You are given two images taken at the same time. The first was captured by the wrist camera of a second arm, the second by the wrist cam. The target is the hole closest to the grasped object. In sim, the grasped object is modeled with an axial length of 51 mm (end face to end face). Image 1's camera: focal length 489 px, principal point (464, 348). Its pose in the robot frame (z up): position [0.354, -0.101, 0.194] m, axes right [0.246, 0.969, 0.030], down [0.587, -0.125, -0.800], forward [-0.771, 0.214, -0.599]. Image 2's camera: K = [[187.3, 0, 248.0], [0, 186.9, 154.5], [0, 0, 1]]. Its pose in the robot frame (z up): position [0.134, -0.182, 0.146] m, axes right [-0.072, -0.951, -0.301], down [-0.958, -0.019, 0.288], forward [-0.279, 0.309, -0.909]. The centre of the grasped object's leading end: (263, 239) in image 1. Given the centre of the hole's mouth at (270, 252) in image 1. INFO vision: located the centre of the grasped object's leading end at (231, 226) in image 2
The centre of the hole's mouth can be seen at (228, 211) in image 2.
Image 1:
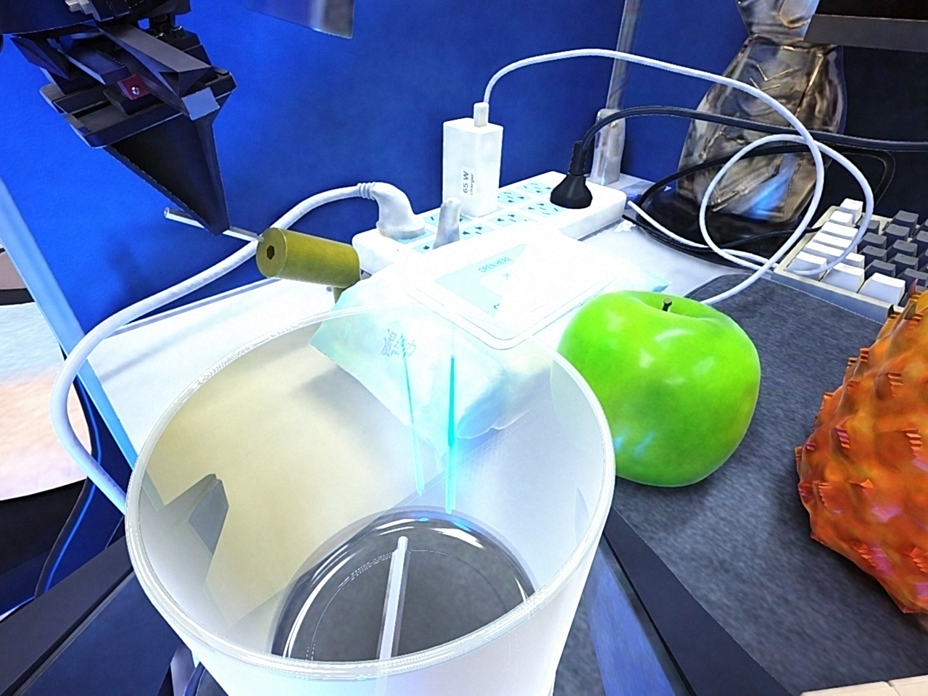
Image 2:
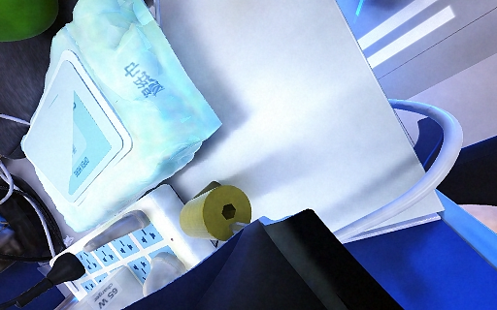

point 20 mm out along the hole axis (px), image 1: (237, 246)
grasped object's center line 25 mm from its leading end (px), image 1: (218, 227)
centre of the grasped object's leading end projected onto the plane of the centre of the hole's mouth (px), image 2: (228, 226)
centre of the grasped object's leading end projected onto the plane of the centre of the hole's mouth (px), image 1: (267, 240)
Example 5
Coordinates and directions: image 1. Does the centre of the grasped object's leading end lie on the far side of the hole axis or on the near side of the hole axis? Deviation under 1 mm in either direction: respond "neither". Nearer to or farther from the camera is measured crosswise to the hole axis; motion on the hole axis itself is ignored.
far side
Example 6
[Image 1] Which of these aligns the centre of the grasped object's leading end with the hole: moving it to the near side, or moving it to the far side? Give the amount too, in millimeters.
4.5 mm to the near side
